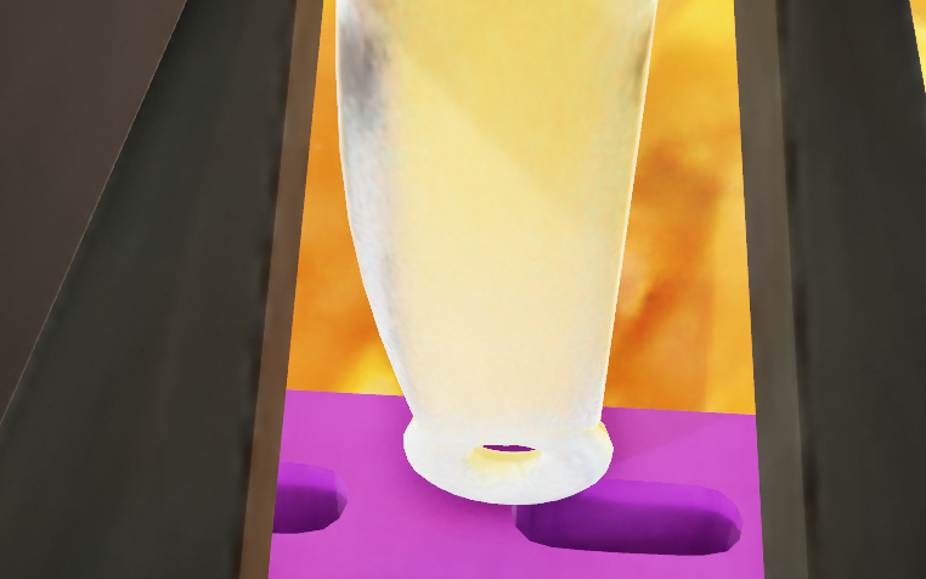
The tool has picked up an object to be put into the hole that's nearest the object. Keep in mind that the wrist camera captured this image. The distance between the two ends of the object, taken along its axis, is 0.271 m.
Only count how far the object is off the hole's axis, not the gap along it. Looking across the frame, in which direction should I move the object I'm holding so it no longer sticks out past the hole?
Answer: To the right.
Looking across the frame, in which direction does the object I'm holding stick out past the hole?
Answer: To the left.
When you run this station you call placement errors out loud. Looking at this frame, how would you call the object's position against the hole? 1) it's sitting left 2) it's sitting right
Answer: 1
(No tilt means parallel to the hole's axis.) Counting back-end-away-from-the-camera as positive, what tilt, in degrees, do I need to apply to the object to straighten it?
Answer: 11.5 degrees
